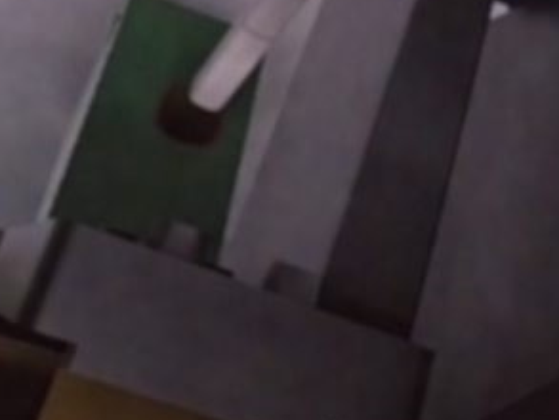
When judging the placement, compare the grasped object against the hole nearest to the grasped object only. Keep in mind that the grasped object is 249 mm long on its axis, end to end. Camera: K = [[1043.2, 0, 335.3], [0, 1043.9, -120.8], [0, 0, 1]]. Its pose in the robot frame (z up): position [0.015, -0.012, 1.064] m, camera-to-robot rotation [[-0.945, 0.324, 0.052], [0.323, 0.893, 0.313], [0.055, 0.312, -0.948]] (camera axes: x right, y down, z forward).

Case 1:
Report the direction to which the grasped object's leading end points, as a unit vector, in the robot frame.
[0.66, 0.61, -0.45]
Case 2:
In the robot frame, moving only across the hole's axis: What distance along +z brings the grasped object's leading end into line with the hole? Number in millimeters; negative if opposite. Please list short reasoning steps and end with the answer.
Move right ≈ -0.7 mm, along [-0.67, 0.72, 0.19]
Move to the far side ≈ -4.8 mm, along [-0.42, -0.16, -0.89]
z: -0.7 × 0.19 + -4.8 × -0.89 = 4.1 mm
=> 4.1
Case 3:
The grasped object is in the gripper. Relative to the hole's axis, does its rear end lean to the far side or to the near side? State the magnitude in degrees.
near side, 1°
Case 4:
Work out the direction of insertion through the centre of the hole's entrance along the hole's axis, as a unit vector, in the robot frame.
[0.61, 0.68, -0.41]
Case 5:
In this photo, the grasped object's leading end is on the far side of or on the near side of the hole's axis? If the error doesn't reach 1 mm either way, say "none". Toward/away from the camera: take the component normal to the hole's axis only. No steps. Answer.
far side
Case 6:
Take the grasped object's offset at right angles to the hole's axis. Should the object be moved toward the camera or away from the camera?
toward the camera
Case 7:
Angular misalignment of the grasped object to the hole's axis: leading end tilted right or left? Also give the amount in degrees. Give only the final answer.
left, 5°
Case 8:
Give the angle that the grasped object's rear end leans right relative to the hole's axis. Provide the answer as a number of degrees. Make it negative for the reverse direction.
5
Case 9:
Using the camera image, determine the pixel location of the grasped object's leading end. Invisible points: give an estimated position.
(206, 94)
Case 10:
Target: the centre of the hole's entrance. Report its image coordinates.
(190, 115)
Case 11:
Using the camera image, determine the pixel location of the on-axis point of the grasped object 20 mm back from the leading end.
(248, 39)
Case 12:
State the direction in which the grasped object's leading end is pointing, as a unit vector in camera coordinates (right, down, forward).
[-0.45, 0.62, 0.65]
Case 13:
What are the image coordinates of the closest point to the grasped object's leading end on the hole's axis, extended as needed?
(192, 111)
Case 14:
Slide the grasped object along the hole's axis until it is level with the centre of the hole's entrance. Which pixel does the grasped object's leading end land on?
(204, 98)
